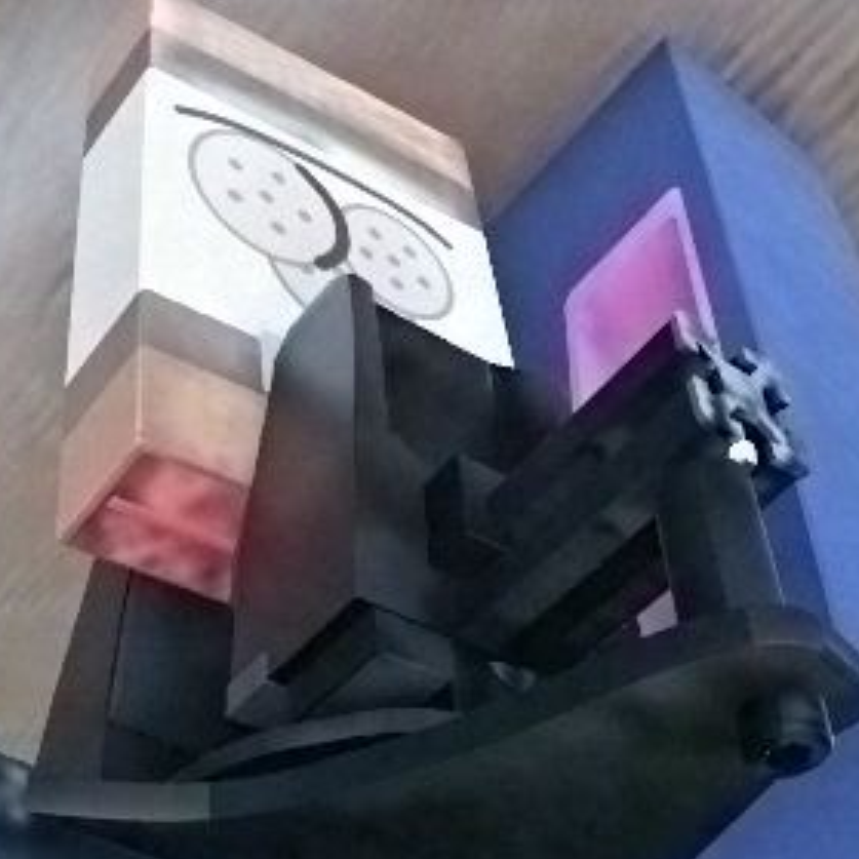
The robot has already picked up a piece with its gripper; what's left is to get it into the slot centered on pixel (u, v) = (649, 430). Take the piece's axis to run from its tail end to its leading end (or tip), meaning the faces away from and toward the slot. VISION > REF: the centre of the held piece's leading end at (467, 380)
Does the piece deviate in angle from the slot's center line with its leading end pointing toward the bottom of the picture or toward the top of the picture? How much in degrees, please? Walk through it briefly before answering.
Leading end at (467, 380)
30 mm back along its center line: (245, 278)
If it were straight, that would be at (257, 227)
The difference has a component of 47.1 px toward the bottom of the picture
At about 9.27 px/mm, that's 47.1 / 9.27 = 5.1 mm
Its tail end leans asin(5.1 / 30) = 10° that way, so its leading end points toward the top of the picture
=> up, 10°
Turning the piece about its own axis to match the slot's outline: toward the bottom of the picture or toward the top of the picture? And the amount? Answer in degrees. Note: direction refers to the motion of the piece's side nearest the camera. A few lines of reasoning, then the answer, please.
Across its leading end, its midline runs from (427, 421) to (510, 336)
Matched to the slot, that would run from (428, 425) to (508, 332)
So it's rolled about 5° toward the bottom of the picture
=> up, 5°
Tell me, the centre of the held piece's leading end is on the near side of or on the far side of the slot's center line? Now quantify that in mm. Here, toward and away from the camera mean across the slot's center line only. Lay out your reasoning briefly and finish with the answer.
Leading end at (467, 380), slot at (649, 430)
Gap along the axis ≈ 15.2 mm
Pushed straight in, it lands at (566, 451)
Its miss has a component of 54.4 px to the far side
Scale that way ≈ 3.62 px/mm
Offset = 54.4 / 3.62 = 15.0 mm
=> far side, 15.0 mm
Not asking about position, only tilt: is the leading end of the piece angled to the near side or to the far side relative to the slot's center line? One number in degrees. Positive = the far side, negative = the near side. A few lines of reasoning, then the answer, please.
If it were straight, the piece would be seen about 71° from end-on
It's seen about 59° from end-on
Its tail end leans 71 - 59 = 12° to the near side, so its leading end points to the far side
=> 12
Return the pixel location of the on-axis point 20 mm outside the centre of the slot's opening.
(510, 326)
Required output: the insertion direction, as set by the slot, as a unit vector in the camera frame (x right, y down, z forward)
[0.79, 0.58, 0.22]
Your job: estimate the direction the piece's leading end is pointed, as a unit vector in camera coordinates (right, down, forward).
[0.82, 0.39, 0.42]
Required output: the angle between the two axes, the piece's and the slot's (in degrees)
16°
